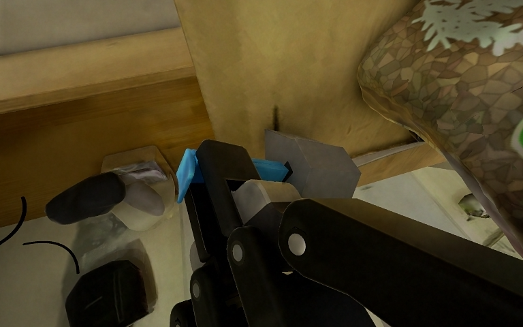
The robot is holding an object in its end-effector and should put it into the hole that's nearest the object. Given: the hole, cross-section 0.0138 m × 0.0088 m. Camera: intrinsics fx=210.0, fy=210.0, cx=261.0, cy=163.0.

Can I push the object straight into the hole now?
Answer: Not yet. Tilt the object's rear end 13° away from the camera, pivoting on its leading end. Roll it 14° clockwise, as seen from its rear end. Shift the object 1 mm up in the image. Then push it straight in.
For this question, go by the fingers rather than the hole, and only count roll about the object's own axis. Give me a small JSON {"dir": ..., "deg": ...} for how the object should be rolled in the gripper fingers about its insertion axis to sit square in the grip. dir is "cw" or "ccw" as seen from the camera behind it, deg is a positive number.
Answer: {"dir": "cw", "deg": 12}
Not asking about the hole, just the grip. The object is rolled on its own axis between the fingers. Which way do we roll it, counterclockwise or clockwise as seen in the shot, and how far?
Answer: Clockwise, 12°
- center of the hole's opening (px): [284, 173]
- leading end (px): [279, 175]
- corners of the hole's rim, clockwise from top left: [287, 160], [293, 172], [280, 187], [275, 175]
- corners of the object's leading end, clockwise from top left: [281, 161], [289, 170], [277, 188], [269, 179]
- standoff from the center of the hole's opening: 3 mm
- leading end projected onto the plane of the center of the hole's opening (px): [283, 175]
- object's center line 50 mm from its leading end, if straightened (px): [189, 168]
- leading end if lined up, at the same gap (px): [279, 173]
